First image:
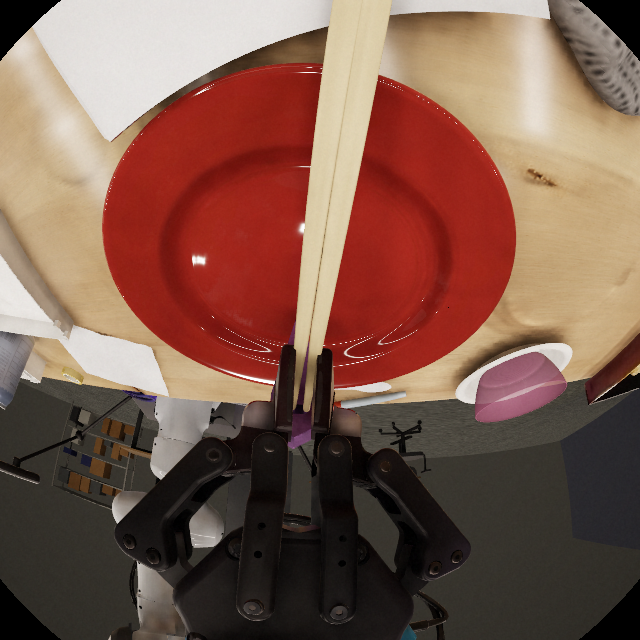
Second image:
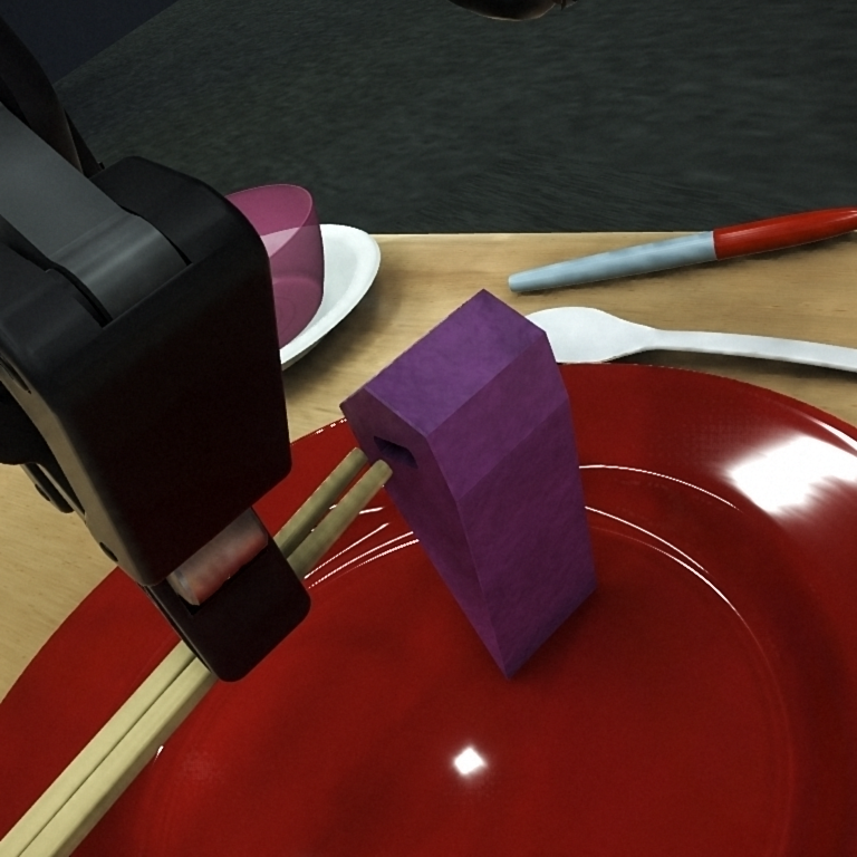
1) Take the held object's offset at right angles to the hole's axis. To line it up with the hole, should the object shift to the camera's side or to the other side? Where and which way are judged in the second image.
the camera's side
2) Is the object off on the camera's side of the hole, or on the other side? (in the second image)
the other side
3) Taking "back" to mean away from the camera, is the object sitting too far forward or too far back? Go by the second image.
too far back
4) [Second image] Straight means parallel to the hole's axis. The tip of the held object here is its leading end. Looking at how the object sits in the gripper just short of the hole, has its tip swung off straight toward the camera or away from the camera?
Its tip has swung 6° toward the camera.
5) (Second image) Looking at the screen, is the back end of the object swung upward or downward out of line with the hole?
downward
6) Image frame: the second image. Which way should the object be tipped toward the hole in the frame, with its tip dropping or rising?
dropping
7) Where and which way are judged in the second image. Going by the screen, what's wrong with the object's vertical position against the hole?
It's high
